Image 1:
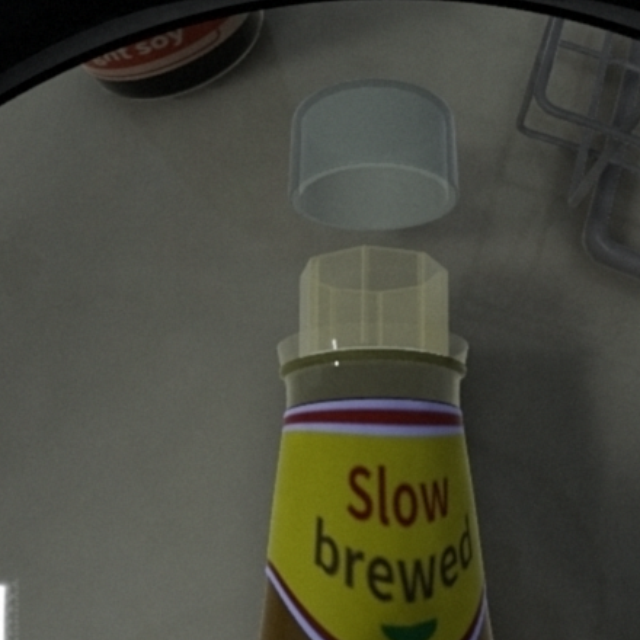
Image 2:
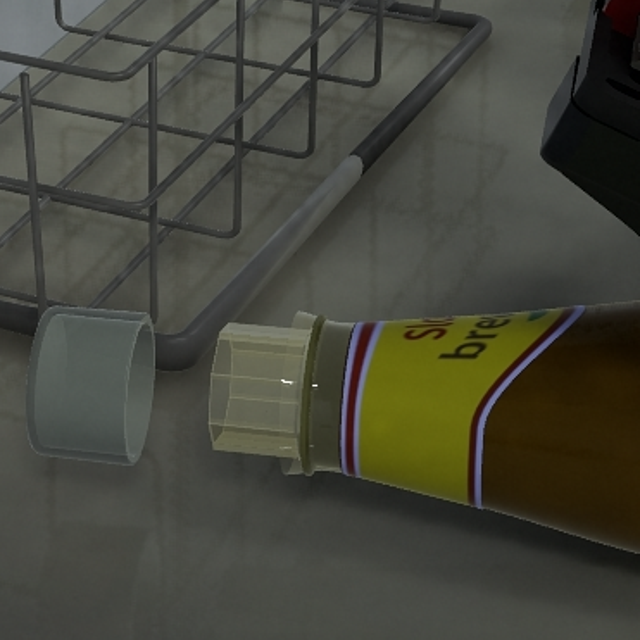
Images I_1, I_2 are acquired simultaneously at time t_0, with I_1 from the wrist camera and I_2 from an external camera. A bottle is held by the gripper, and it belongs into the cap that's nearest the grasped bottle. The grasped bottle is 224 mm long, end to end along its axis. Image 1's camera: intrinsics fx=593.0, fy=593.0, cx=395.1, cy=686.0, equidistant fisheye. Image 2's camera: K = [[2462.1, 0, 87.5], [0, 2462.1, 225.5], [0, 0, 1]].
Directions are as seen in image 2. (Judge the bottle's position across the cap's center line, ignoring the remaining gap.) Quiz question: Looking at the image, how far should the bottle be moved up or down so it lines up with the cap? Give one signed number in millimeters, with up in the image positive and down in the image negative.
-2.4 mm

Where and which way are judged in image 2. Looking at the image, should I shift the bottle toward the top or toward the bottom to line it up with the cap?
Shift it toward the bottom of the image.

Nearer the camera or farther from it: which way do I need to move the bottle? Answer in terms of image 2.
Farther from it.

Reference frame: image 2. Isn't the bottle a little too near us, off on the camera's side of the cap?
Yes
